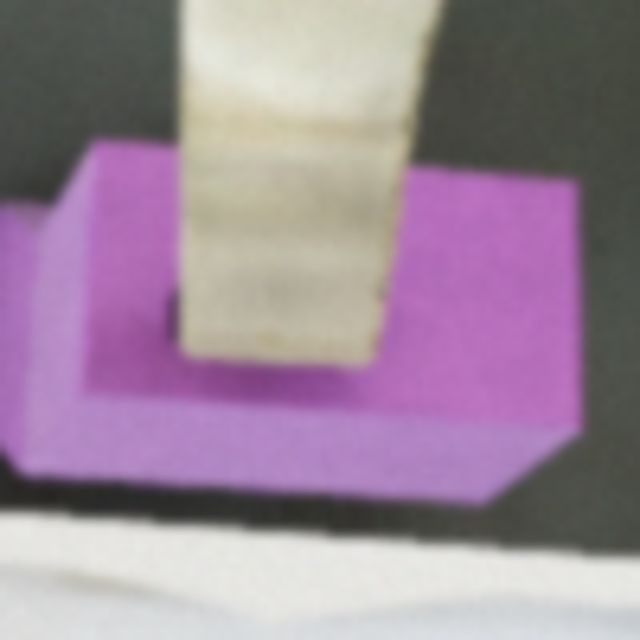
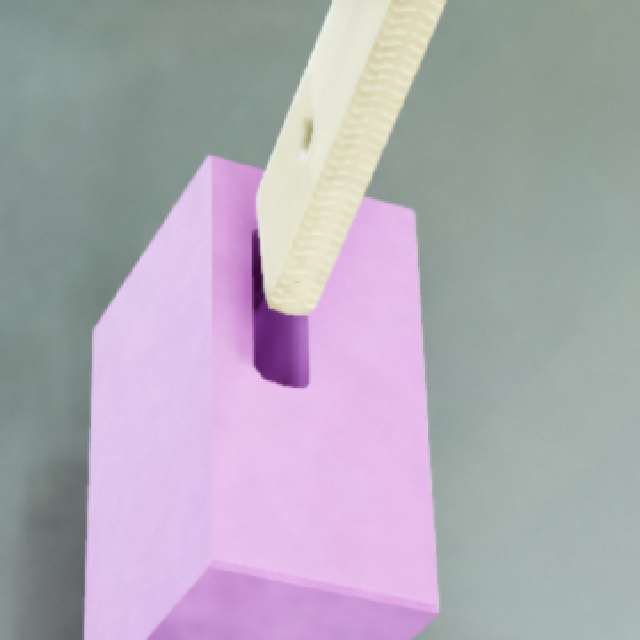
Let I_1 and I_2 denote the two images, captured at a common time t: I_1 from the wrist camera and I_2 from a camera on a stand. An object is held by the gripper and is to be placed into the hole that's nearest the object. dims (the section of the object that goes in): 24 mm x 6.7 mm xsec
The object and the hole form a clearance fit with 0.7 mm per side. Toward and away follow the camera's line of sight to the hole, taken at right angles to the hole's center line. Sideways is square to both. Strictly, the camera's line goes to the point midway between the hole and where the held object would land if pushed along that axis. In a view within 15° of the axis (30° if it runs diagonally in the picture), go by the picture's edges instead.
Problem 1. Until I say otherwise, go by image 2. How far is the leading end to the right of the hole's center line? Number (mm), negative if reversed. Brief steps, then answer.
Leading end at [279, 261], hole at [280, 306]
Gap along the axis ≈ 8.5 mm
Pushed straight in, it lands at [253, 297]
Its miss has a component of 27.2 px to the left
Scale that way ≈ 7.52 px/mm
Offset = 27.2 / 7.52 = 3.6 mm
So: -3.6

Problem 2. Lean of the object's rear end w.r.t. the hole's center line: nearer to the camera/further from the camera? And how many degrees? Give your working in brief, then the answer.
Leading end at [279, 261]
30 mm back along its center line: [358, 84]
If it were straight, that would be at [382, 123]
The difference has a component of 21.1 px further from the camera
At about 5.64 px/mm, that's 21.1 / 5.64 = 3.7 mm
Its rear end leans asin(3.7 / 30) = 7° that way, so its leading end points nearer to the camera
So: further, 7°

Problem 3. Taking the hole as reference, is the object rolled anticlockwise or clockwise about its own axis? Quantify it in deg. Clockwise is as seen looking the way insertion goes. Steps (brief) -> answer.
Across its leading end, its midline runs from [257, 256] to [302, 266]
Matched to the hole, that would run from [257, 257] to [302, 265]
So it's rolled about 1° clockwise
So: clockwise, 1°

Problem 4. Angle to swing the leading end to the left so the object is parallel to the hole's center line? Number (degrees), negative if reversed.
10
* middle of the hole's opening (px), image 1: [266, 322]
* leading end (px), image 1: [278, 337]
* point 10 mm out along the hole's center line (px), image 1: [284, 302]
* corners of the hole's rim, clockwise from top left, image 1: [169, 282], [364, 297], [363, 362], [165, 348]
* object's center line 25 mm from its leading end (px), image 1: [284, 301]
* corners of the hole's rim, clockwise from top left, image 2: [251, 223], [305, 237], [310, 391], [254, 378]
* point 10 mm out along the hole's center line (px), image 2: [312, 264]
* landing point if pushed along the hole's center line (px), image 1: [262, 354]
